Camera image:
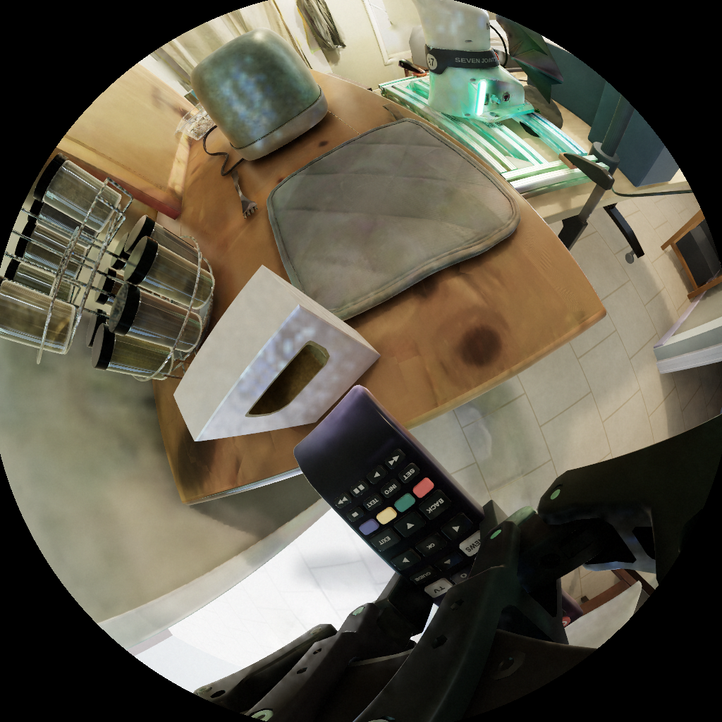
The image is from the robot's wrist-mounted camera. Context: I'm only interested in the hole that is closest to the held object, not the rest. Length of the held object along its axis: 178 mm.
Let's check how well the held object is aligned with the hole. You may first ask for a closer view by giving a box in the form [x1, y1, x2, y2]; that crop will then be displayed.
[190, 210, 610, 630]
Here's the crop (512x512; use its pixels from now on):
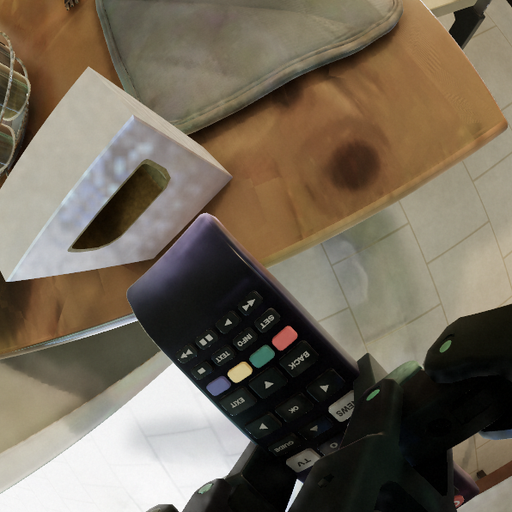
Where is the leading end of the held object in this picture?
(168, 251)
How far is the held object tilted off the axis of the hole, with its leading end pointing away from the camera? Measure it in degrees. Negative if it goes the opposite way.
0
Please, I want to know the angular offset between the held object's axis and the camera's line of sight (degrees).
77°
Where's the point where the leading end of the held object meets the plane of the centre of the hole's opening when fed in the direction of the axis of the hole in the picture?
(129, 204)
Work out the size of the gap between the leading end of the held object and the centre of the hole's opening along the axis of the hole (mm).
24.1 mm
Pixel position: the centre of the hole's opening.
(123, 211)
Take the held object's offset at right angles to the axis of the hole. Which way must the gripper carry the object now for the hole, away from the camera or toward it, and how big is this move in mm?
Away from the camera, 2.2 mm.
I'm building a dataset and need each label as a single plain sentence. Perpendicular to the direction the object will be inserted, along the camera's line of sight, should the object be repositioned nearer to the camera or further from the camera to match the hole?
It should be repositioned further from the camera.
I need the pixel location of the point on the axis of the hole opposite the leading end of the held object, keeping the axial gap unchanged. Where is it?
(161, 258)
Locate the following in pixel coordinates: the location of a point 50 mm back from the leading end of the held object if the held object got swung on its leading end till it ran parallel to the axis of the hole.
(262, 356)
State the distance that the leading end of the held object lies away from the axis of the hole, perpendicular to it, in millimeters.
4.1 mm
